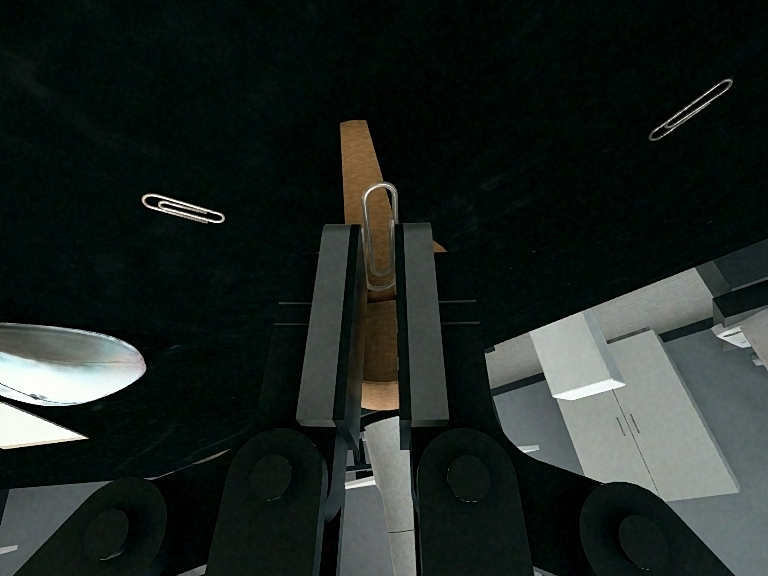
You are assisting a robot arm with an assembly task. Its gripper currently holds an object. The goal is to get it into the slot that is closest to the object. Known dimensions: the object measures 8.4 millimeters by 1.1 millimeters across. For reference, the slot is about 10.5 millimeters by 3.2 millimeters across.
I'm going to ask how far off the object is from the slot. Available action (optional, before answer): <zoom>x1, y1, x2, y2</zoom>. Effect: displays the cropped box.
<zoom>270, 200, 450, 380</zoom>
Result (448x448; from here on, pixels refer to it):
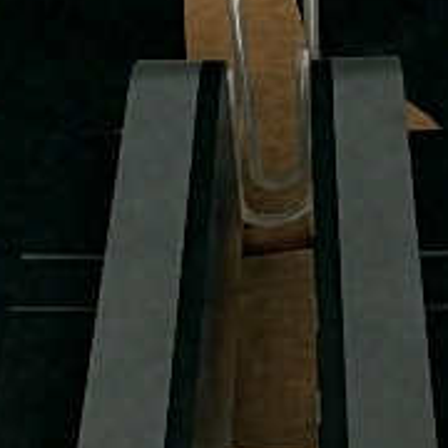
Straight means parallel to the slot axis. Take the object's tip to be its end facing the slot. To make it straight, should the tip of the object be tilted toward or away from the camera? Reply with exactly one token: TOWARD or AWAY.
AWAY
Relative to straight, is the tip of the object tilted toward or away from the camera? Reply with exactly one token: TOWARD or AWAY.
TOWARD
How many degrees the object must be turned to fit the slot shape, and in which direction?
7° clockwise
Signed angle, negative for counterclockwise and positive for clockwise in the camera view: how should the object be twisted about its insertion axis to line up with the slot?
7°
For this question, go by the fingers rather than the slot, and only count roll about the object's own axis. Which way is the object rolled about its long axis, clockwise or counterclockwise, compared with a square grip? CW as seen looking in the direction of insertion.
Counterclockwise
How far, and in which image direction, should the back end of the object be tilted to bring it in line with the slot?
2° to the right
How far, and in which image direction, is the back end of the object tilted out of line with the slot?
2° to the left
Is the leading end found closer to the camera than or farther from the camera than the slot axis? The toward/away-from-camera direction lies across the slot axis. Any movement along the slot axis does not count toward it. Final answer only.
Closer
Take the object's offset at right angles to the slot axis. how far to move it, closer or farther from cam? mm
farther, 2.8 mm
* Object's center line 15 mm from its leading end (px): (272, 105)
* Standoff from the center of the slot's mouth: 8.5 mm
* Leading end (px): (279, 223)
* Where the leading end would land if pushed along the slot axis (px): (280, 263)
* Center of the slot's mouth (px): (279, 238)
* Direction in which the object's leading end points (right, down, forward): [0.03, 0.64, 0.76]
